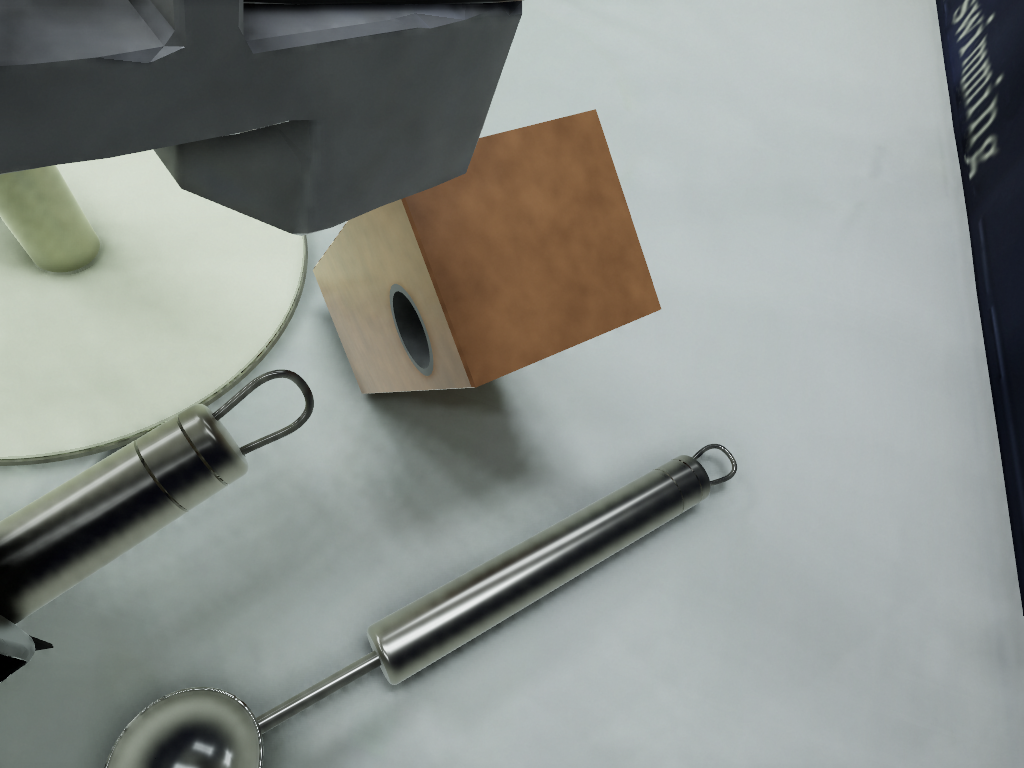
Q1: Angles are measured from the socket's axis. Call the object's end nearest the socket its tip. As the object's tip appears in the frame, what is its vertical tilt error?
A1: Tip tilted up
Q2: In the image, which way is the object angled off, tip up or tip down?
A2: Tip up
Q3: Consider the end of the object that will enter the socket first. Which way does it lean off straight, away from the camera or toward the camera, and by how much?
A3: Toward the camera, 4.4°
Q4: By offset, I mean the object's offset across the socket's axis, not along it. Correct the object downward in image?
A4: No
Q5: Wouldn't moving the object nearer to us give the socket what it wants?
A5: No
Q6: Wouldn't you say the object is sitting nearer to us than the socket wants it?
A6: Yes
